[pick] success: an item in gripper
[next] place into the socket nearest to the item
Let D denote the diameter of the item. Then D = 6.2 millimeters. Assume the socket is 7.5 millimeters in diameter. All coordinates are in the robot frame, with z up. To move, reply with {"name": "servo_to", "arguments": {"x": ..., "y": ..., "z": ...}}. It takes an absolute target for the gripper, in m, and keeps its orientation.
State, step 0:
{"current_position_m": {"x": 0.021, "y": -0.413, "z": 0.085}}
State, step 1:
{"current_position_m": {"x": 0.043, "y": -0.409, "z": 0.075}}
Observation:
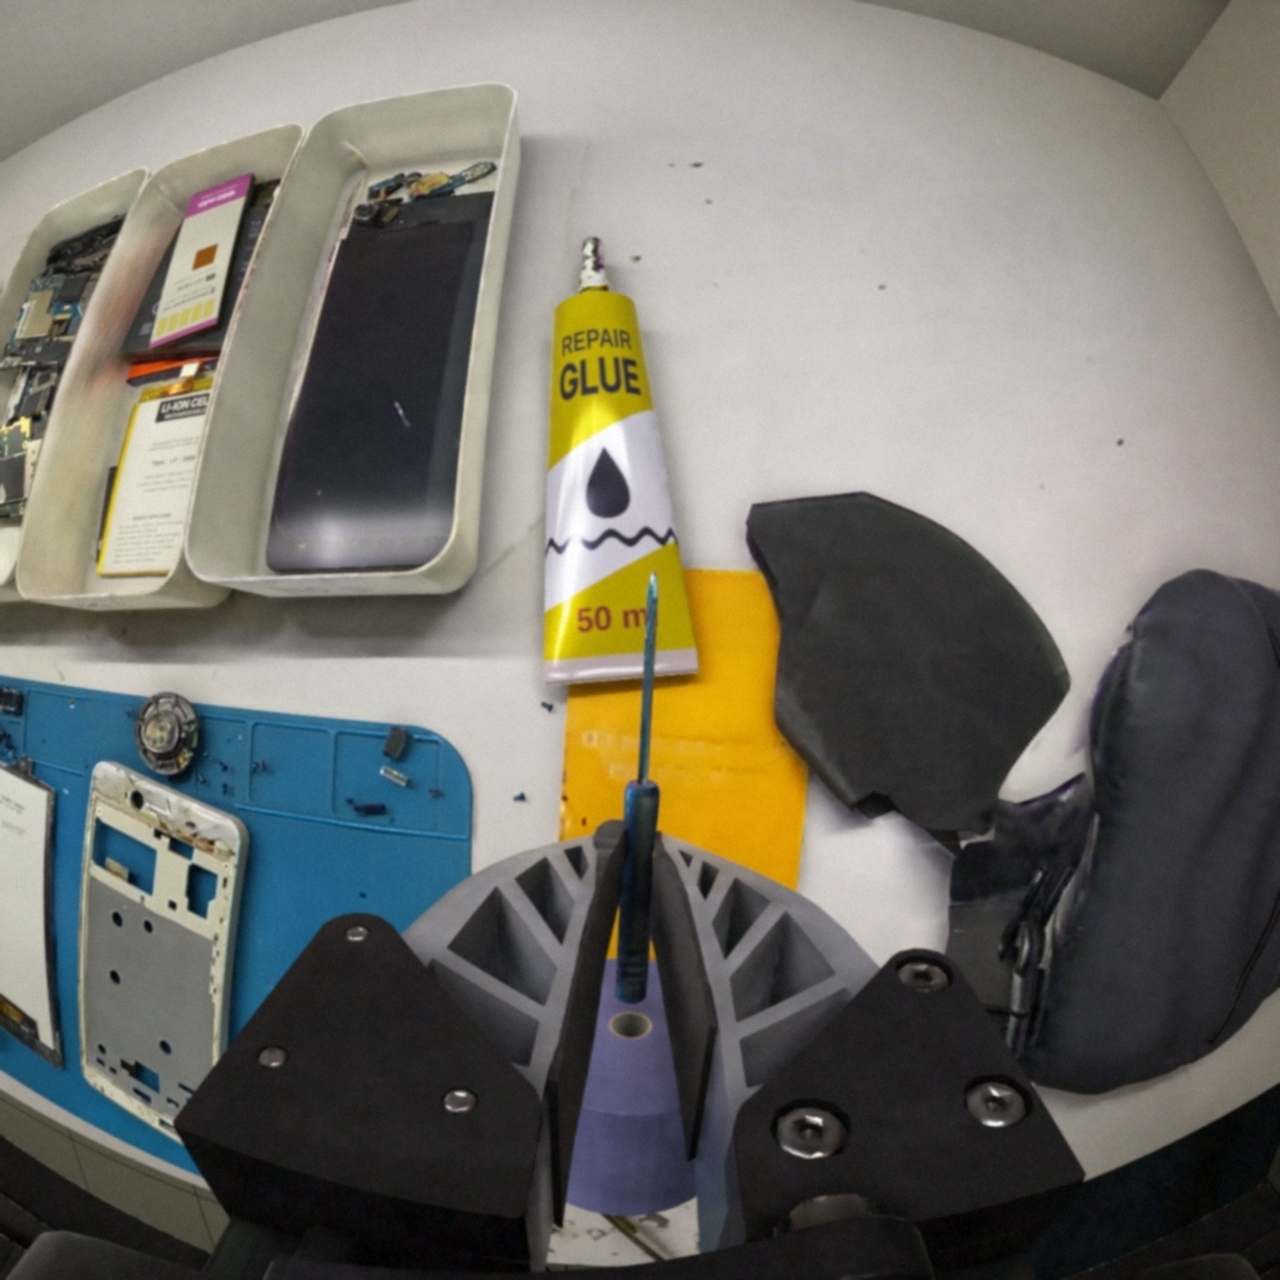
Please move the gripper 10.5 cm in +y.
{"name": "servo_to", "arguments": {"x": 0.043, "y": -0.304, "z": 0.075}}
